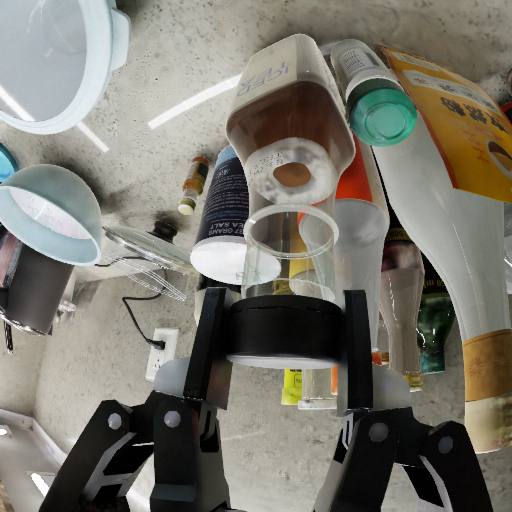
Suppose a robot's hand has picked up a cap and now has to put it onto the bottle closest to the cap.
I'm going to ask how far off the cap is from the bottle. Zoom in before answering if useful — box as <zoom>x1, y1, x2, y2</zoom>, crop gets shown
<zoom>200, 240, 360, 400</zoom>
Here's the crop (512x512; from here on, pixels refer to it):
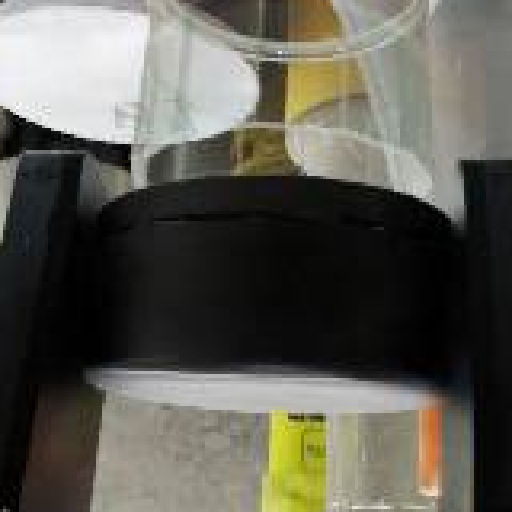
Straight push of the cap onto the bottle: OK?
Yes. It's lined up and straight, so guide it straight on.
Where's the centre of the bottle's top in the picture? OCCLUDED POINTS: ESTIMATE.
(280, 185)
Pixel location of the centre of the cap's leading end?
(276, 235)
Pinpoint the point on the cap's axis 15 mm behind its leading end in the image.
(268, 369)
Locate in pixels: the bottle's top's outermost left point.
(128, 176)
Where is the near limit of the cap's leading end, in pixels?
(279, 169)
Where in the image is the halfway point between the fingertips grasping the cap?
(276, 194)
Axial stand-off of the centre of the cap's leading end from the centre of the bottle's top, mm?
5.8 mm
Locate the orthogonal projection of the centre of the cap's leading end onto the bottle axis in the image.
(277, 234)
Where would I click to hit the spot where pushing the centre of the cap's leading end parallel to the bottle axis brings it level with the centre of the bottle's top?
(278, 185)
